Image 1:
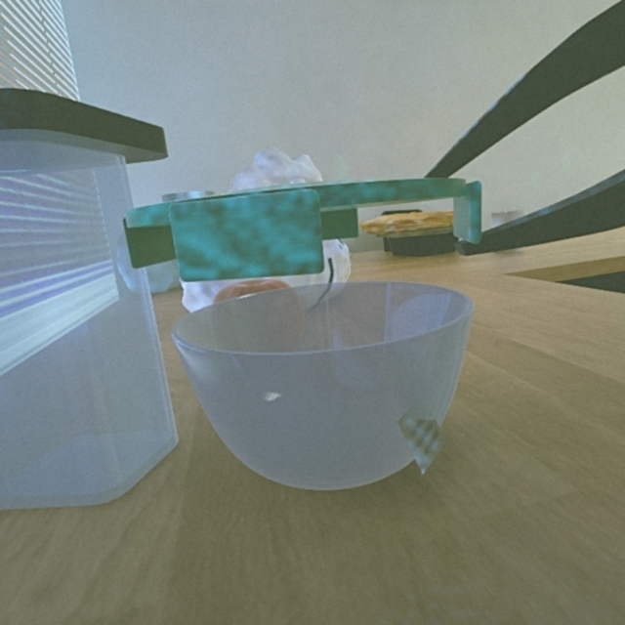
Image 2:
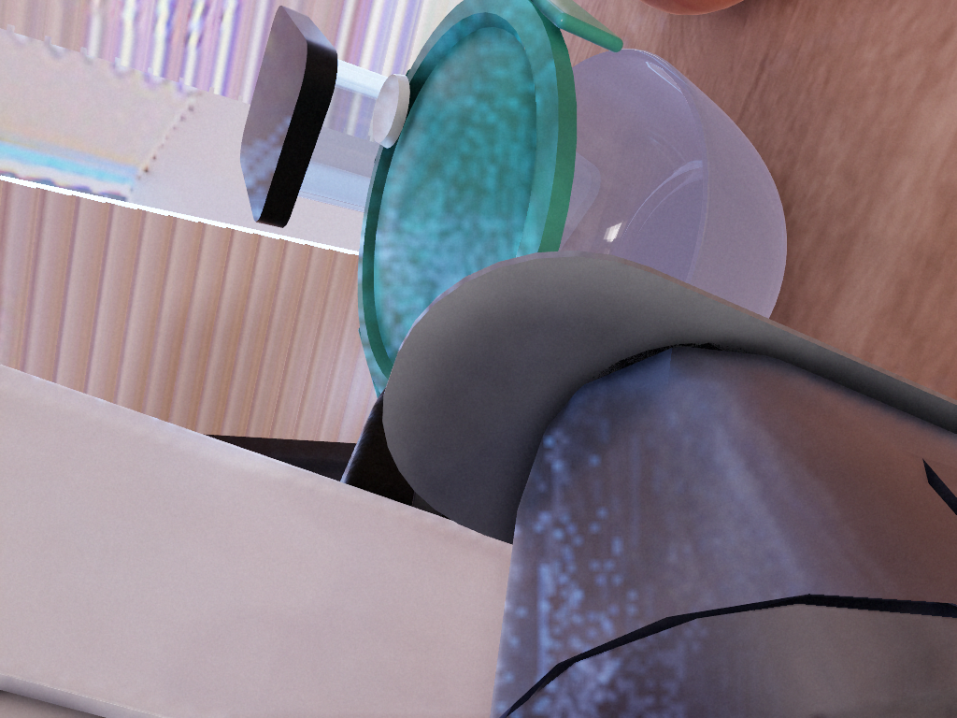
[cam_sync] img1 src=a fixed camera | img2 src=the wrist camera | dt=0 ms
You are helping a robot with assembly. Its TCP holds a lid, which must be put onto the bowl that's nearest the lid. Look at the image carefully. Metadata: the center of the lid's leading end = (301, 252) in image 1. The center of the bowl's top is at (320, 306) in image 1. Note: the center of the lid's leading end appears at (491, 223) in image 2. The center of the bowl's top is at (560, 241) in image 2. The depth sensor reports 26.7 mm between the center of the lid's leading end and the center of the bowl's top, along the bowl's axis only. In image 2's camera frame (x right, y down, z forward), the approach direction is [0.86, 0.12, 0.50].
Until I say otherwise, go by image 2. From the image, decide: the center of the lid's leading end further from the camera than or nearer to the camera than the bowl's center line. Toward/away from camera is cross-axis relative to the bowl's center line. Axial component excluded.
further
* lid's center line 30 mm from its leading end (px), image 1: (295, 185)
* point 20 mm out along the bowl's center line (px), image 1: (316, 264)
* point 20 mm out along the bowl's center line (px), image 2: (515, 229)
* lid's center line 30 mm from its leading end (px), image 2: (416, 205)
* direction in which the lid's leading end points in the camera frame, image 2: [0.86, 0.11, 0.50]
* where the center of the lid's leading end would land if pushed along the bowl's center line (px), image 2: (550, 239)
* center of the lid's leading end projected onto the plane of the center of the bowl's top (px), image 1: (307, 308)
